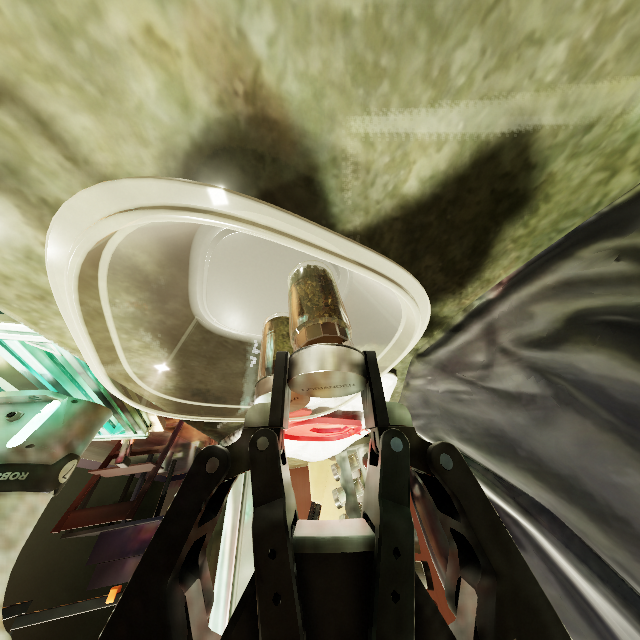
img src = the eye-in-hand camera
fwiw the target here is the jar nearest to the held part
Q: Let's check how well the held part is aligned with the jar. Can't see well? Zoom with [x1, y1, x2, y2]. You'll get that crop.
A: [270, 280, 400, 410]
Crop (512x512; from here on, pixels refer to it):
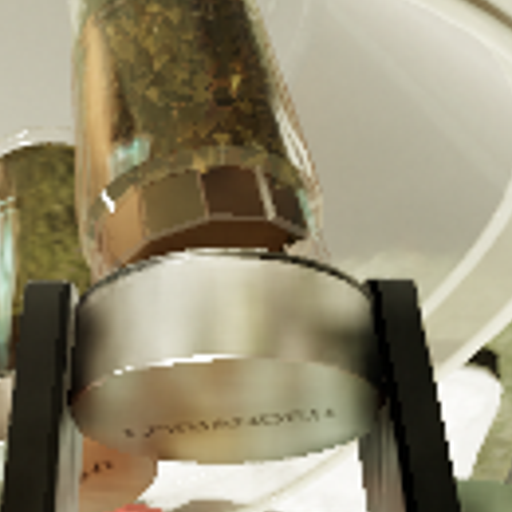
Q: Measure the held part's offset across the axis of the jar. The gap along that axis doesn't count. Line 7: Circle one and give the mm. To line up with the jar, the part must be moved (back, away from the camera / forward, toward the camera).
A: Back, away from the camera, 2 mm
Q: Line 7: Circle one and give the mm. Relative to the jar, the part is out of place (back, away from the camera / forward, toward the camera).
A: Forward, toward the camera, 2 mm
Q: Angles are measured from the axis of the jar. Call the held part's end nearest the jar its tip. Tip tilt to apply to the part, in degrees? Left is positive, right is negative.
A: +8°
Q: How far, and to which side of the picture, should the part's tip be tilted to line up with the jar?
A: 8° to the left
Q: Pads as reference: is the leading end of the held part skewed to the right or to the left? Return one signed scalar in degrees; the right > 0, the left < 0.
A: 0
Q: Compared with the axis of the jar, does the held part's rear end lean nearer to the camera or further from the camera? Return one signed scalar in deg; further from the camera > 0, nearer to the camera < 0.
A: +7
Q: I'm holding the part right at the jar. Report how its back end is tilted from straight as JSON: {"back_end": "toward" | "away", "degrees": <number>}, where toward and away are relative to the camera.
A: {"back_end": "away", "degrees": 7}
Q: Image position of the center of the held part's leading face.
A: (224, 323)
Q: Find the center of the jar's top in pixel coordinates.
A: (215, 294)
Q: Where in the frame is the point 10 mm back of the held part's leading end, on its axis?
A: (226, 389)
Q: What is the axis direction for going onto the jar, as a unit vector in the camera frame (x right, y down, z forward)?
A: [-0.14, -0.70, 0.70]
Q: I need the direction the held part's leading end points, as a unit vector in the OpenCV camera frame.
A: [-0.02, -0.80, 0.61]
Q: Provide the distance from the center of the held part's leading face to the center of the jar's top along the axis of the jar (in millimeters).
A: 7
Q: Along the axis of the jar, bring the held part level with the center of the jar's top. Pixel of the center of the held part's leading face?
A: (217, 286)
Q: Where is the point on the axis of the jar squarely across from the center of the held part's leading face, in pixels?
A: (222, 331)
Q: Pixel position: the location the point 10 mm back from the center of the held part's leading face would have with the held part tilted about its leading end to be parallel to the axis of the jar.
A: (235, 384)
